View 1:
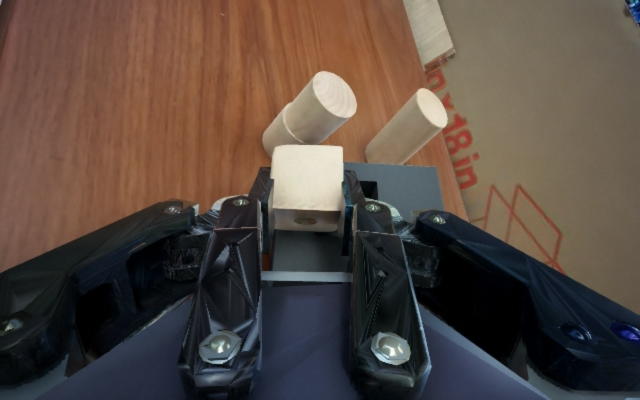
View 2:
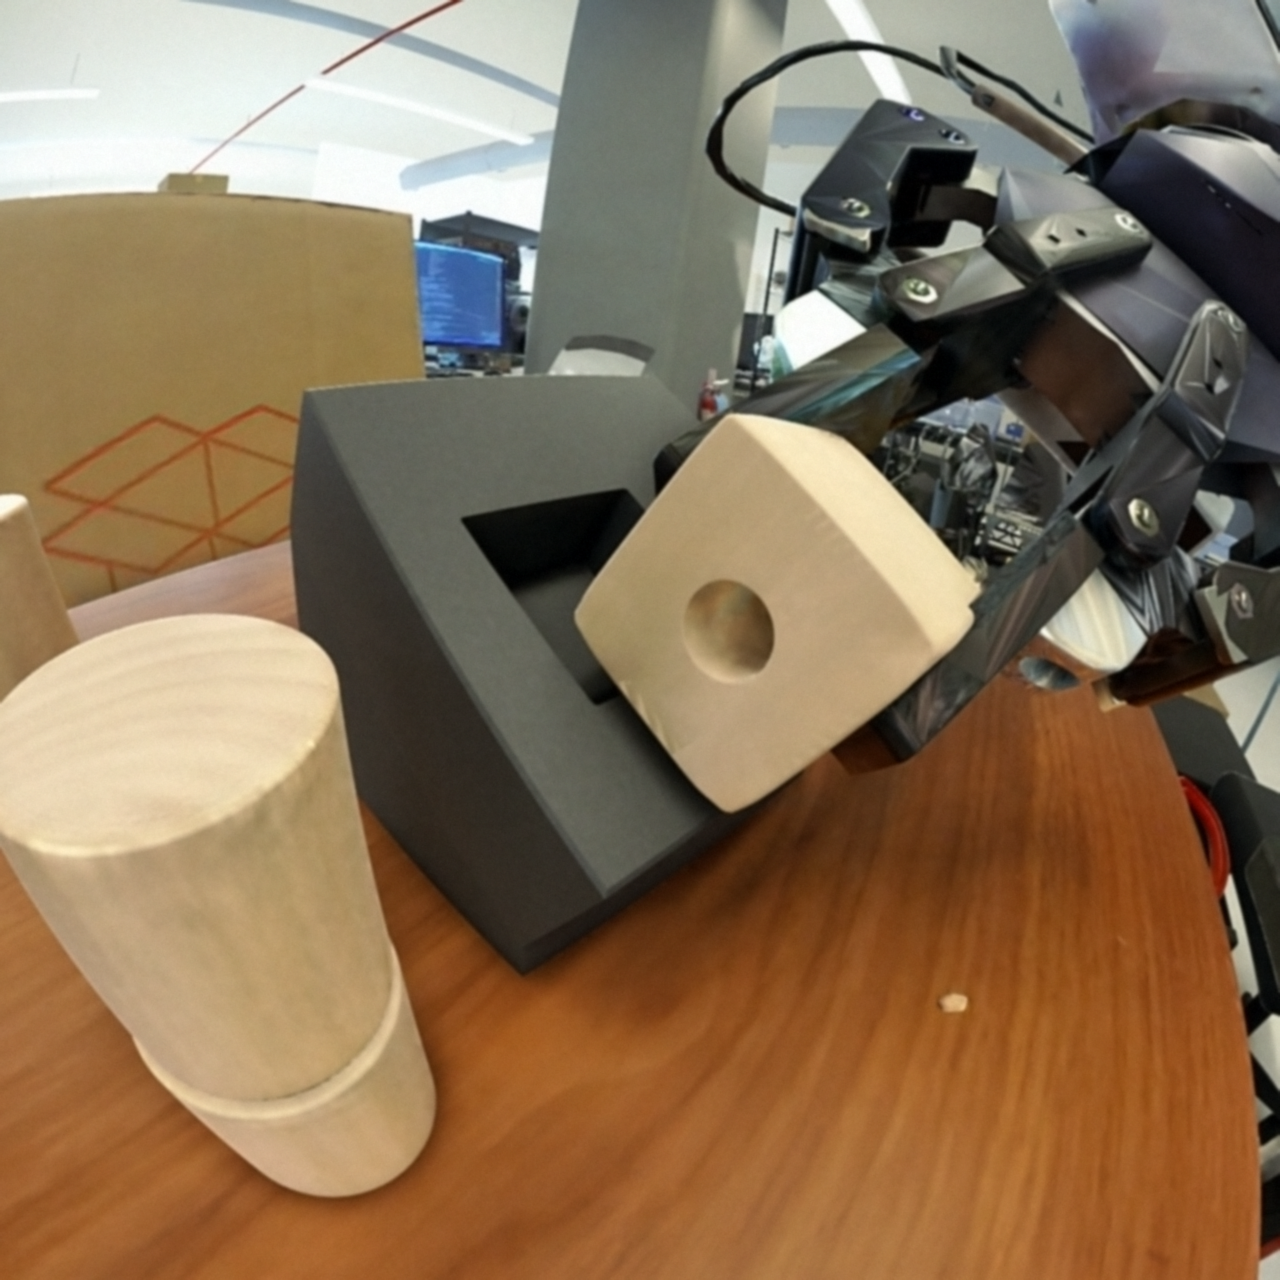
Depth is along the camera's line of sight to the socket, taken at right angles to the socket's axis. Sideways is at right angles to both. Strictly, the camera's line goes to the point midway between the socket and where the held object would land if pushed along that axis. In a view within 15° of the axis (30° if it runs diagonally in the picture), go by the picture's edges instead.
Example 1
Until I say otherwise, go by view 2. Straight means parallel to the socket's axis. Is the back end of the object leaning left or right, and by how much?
Right, 3°

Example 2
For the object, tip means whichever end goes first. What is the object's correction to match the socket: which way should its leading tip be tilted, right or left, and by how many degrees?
Right, 3 degrees

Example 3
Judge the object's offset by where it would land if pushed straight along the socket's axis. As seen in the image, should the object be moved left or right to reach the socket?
Left

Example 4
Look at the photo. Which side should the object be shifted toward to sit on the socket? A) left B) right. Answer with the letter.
A

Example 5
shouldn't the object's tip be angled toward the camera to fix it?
no

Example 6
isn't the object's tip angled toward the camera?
yes

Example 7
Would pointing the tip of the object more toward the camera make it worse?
Yes

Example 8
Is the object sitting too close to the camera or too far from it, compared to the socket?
Too close
